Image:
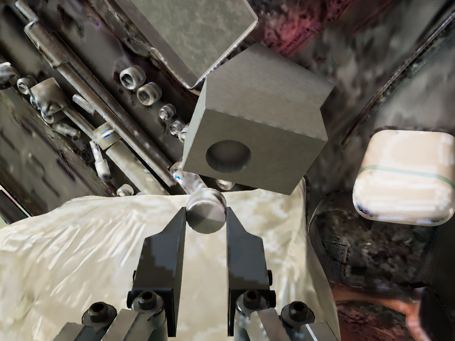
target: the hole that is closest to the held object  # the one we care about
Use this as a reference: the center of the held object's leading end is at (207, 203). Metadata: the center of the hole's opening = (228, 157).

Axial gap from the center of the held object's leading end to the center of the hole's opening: 24 mm
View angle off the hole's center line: 43.4 deg
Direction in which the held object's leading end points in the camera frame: [-0.02, -0.46, 0.89]
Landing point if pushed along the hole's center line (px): (208, 167)
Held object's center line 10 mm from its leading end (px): (206, 215)
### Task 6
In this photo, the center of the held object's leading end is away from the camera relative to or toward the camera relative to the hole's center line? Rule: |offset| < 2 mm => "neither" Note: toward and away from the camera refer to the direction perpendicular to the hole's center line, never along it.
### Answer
Away
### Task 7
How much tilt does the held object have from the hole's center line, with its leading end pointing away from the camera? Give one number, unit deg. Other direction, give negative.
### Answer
18.2
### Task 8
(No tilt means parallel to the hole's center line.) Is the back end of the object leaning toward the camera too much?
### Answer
Yes
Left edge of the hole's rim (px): (205, 156)
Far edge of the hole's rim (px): (227, 173)
